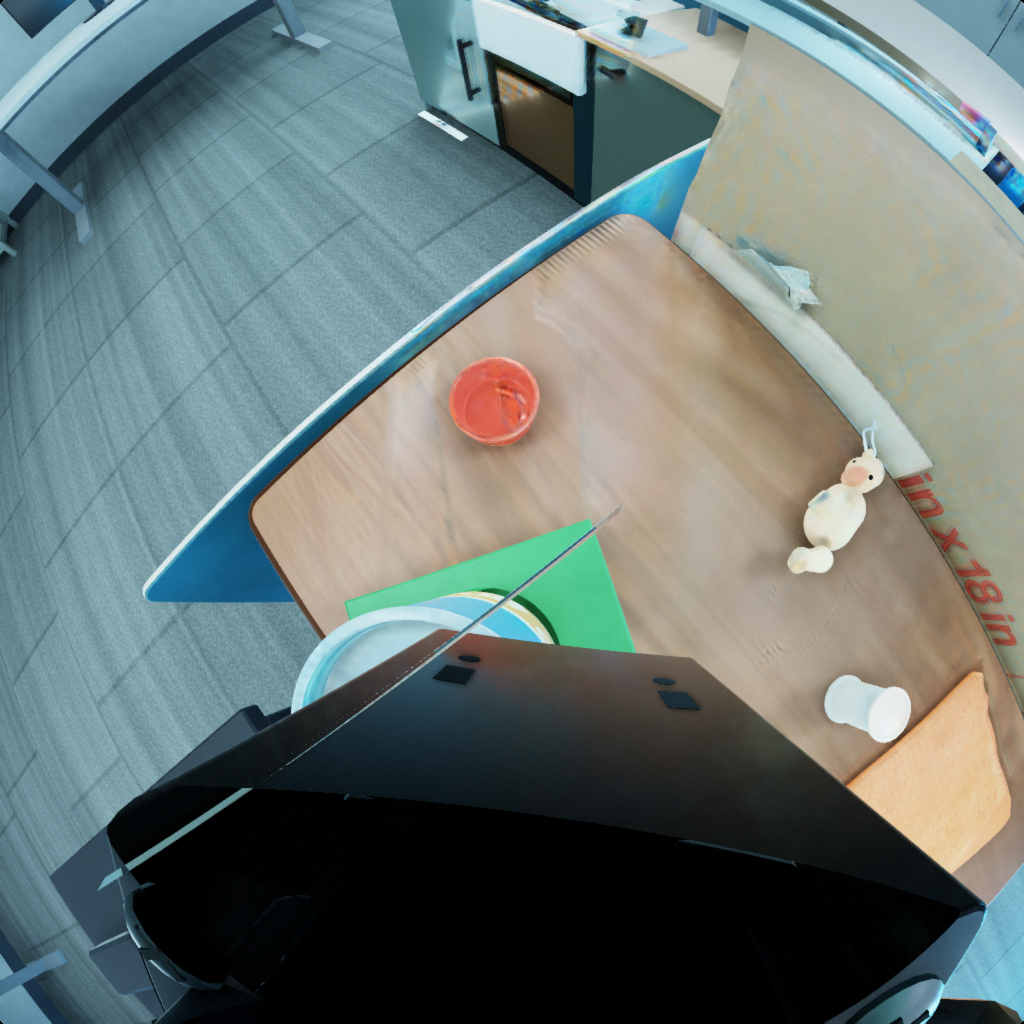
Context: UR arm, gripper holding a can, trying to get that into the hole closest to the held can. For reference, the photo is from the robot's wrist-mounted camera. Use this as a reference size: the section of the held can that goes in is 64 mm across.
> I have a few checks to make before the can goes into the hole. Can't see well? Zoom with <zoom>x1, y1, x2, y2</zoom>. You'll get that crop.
<zoom>390, 570, 640, 820</zoom>
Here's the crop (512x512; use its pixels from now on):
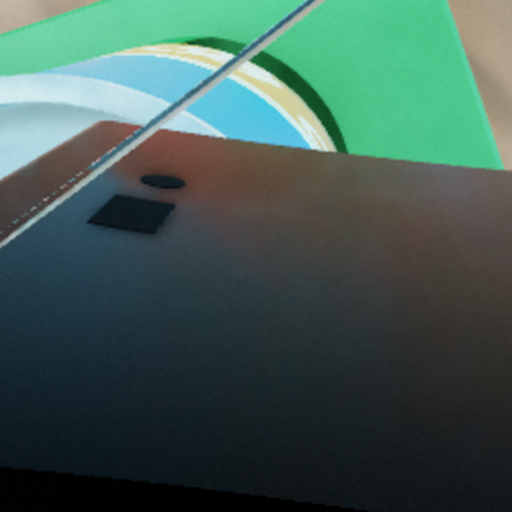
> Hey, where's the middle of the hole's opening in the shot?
(197, 189)
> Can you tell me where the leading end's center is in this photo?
(175, 216)
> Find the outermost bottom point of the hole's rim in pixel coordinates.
(198, 335)
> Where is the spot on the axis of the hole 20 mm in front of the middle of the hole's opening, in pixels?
(182, 204)
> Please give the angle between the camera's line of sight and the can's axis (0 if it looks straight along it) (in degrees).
16.3
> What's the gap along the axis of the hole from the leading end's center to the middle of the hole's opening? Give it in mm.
Unclear when looking along the axis: probably 16 to 39 mm. A side view would help.
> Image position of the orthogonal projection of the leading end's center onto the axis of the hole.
(175, 210)
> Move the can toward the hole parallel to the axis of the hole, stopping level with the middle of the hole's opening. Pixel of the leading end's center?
(197, 194)
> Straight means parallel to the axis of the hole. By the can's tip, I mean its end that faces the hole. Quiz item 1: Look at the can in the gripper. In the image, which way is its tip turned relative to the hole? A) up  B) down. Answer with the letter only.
A
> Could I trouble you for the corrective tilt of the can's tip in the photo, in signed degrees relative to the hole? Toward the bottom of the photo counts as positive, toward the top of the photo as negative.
+2.9°
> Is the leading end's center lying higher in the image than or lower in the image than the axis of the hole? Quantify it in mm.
1.0 mm lower
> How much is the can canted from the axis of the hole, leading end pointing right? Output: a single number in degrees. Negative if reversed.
0.5
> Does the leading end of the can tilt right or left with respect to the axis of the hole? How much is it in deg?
0.5° right
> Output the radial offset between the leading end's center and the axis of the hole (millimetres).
1.0
